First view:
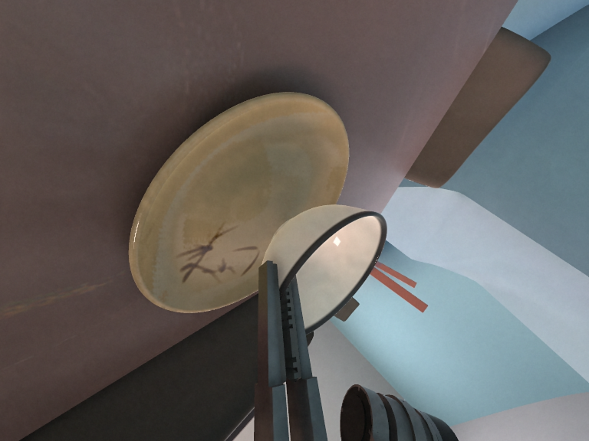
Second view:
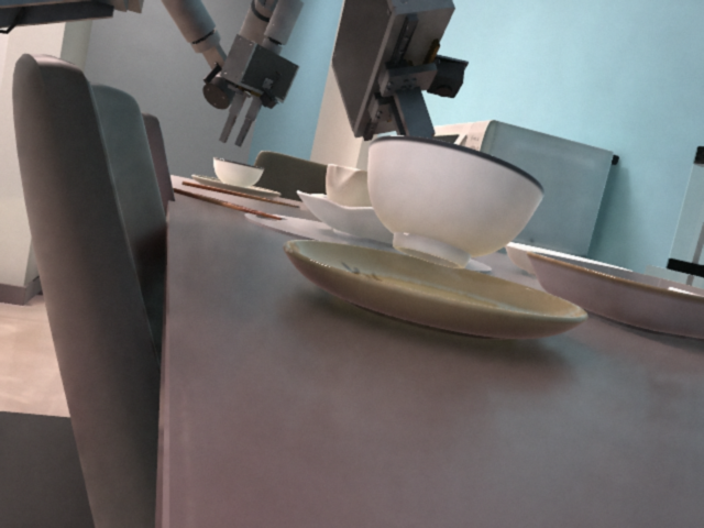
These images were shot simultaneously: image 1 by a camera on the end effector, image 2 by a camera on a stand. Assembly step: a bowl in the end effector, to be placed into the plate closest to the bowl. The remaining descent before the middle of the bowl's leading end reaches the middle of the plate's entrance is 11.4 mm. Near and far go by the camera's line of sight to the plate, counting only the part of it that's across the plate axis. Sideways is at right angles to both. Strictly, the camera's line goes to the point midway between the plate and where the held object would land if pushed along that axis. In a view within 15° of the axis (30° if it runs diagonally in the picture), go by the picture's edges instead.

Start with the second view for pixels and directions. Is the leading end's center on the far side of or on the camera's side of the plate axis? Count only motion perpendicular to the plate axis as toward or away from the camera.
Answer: camera's side
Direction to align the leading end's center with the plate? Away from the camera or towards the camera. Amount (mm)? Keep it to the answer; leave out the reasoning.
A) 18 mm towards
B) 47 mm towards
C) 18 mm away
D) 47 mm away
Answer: C
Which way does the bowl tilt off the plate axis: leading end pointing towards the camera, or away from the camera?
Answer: towards
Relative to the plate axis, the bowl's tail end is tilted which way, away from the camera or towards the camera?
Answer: away
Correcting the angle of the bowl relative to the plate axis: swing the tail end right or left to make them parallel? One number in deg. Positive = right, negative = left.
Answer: -4
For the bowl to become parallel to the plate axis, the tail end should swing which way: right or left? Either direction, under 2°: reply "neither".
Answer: left
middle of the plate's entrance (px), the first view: [275, 225]
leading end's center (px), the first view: [291, 238]
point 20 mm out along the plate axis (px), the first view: [290, 239]
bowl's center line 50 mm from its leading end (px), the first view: [329, 273]
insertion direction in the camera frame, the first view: [-0.68, -0.57, 0.47]
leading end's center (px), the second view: [428, 257]
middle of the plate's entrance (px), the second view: [432, 273]
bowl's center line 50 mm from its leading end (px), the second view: [451, 183]
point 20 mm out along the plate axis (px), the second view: [439, 244]
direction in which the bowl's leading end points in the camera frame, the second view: [-0.30, 0.95, -0.07]
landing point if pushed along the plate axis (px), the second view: [424, 274]
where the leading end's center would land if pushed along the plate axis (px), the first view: [283, 231]
